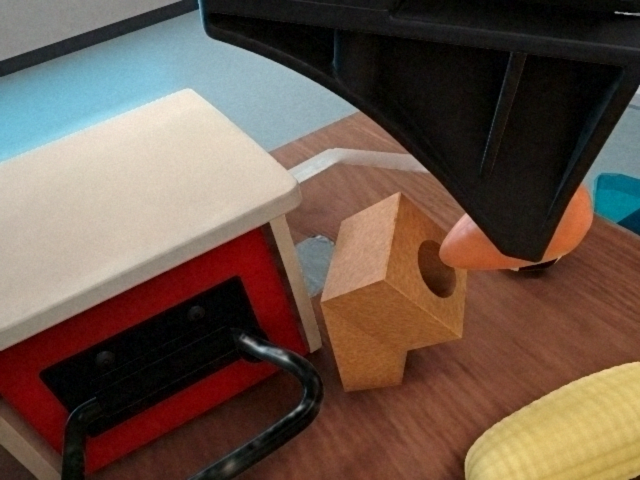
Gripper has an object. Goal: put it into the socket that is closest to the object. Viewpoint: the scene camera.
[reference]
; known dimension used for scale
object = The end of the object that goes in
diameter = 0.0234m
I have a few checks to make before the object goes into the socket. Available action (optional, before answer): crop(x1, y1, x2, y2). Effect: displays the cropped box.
crop(330, 150, 640, 460)
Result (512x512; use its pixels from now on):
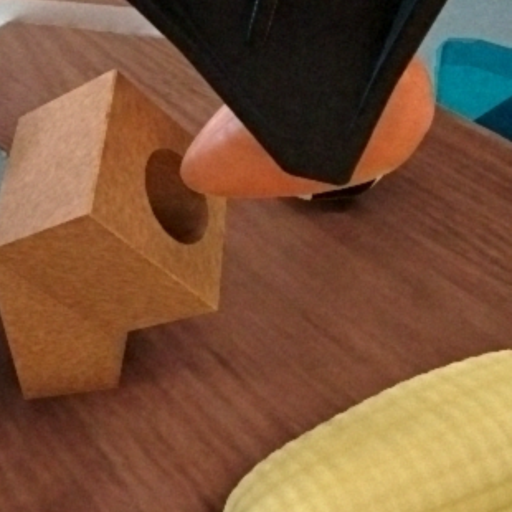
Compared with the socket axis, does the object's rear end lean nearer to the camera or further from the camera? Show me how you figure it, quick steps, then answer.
If it were straight, the object would be seen about 58° from end-on
It's seen about 56° from end-on
Its rear end leans 58 - 56 = 2° nearer to the camera, so its leading end points further from the camera
Answer: Nearer
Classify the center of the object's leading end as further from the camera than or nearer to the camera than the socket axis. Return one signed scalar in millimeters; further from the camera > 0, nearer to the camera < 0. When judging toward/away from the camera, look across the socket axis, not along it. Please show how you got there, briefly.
Leading end at (185, 178), socket at (177, 195)
Gap along the axis ≈ 5.4 mm
Pushed straight in, it lands at (167, 185)
Its miss has a component of 5.3 px nearer to the camera
Scale that way ≈ 2.29 px/mm
Offset = 5.3 / 2.29 = 2.3 mm
Answer: -2.3
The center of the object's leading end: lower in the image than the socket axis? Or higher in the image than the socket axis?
Higher
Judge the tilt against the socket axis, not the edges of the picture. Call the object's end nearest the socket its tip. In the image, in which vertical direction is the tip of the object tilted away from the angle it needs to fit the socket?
Down
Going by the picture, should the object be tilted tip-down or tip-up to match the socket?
tip-up
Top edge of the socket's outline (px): (159, 148)
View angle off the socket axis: 57°
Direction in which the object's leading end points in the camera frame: [-0.60, 0.37, 0.71]
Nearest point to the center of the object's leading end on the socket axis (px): (195, 189)
